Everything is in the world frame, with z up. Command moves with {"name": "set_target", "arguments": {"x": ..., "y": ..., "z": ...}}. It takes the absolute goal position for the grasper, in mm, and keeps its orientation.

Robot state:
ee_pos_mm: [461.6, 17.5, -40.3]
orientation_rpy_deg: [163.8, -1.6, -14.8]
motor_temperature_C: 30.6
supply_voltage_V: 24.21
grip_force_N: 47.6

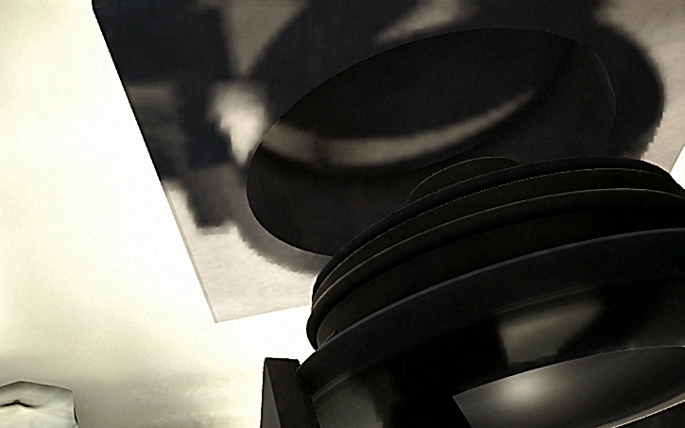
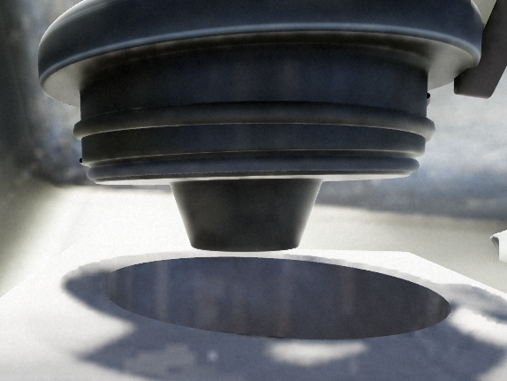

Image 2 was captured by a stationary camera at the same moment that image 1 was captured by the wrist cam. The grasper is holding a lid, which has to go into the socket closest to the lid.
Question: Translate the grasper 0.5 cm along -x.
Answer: {"name": "set_target", "arguments": {"x": 456.6, "y": 17.5, "z": -40.3}}
